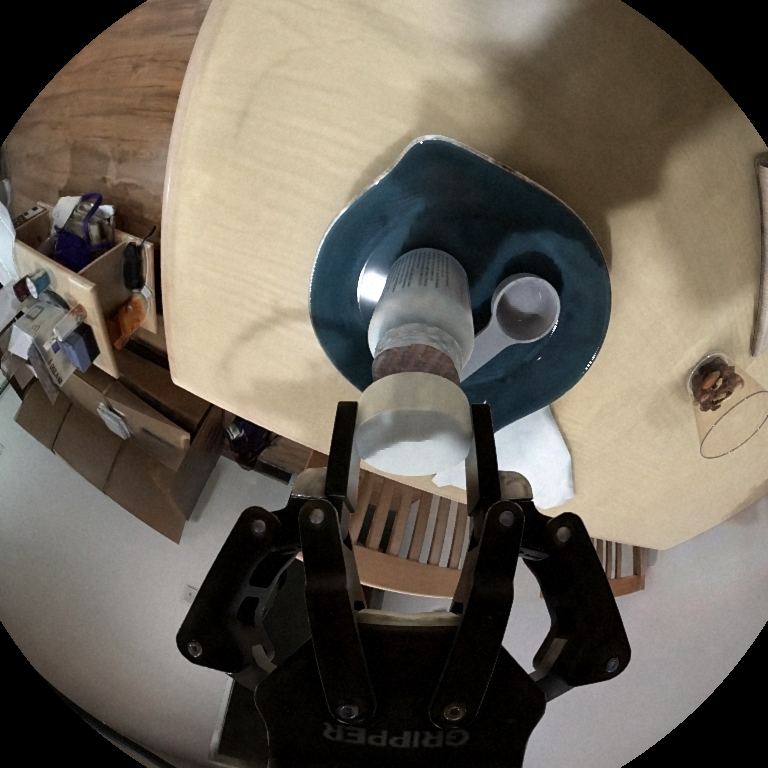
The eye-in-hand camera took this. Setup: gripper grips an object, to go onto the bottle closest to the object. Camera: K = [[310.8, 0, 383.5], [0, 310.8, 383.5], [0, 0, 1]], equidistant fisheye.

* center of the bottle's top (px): (416, 379)
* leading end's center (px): (413, 412)
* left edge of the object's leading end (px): (357, 408)
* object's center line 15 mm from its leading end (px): (413, 444)
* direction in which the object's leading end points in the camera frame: [0.07, -0.70, 0.71]
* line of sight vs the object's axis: 50.0°
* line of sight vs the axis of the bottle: 44.3°
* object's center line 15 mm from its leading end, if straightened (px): (409, 443)
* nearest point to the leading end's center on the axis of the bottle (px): (412, 402)
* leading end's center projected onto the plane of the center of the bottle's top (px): (416, 389)
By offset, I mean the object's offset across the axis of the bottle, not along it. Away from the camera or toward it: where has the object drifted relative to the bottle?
Away from it
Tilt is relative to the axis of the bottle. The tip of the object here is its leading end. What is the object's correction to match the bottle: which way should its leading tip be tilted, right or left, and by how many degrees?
Right, 5.6 degrees
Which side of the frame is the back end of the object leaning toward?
Right
